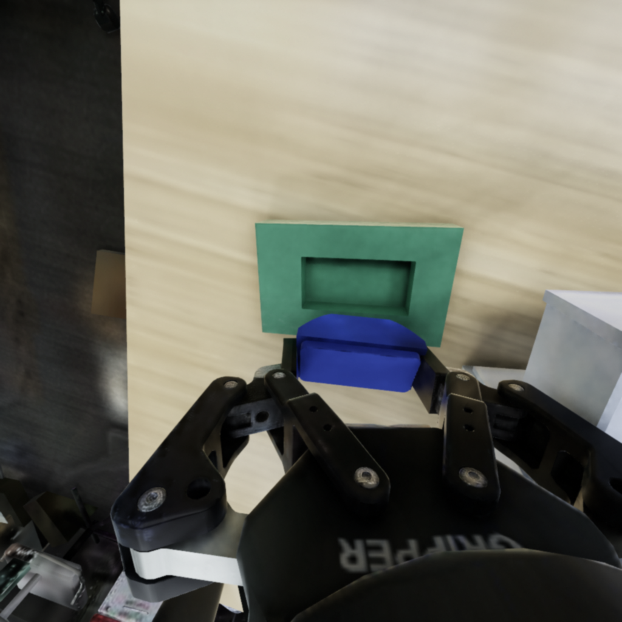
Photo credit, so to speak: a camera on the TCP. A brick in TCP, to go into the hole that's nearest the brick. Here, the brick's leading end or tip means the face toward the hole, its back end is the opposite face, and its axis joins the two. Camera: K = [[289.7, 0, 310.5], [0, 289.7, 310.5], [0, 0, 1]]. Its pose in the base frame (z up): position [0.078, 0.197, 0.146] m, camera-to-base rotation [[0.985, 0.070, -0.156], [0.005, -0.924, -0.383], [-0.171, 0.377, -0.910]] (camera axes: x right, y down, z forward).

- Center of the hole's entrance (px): [355, 286]
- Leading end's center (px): [356, 338]
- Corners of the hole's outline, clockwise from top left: [301, 256], [416, 261], [408, 316], [301, 308]
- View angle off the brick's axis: 43°
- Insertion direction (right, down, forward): [0.17, -0.38, 0.91]
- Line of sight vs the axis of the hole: 17°
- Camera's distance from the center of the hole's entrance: 17.3 cm
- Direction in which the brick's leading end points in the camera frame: [0.10, -0.62, 0.78]
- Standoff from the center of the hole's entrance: 14.9 mm
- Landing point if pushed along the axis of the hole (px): [356, 327]
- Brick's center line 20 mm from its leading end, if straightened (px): [354, 356]
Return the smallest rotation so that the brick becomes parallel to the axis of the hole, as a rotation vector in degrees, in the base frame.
[-16, -4, 0]
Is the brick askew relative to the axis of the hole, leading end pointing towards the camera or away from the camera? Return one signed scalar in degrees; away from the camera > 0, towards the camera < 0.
-16
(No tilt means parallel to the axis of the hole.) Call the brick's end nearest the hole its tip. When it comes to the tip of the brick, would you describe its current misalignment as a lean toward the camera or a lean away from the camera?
Toward
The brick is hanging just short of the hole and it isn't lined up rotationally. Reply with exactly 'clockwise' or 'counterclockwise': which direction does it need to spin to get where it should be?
counterclockwise
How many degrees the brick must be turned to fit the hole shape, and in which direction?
5° counterclockwise
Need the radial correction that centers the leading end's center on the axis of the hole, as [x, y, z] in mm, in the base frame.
[-2.6, 26.2, 0.0]
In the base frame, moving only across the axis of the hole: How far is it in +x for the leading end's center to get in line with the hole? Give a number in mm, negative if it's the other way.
-2.6
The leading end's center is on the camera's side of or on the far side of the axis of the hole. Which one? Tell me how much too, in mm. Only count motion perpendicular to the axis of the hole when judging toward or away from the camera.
Far side, 26.1 mm
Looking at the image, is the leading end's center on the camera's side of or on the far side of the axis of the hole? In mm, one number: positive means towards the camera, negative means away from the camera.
-26.1
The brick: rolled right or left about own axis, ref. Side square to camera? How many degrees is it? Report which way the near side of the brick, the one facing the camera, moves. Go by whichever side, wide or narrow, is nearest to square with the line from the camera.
Right, 9°
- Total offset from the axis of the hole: 26.3 mm
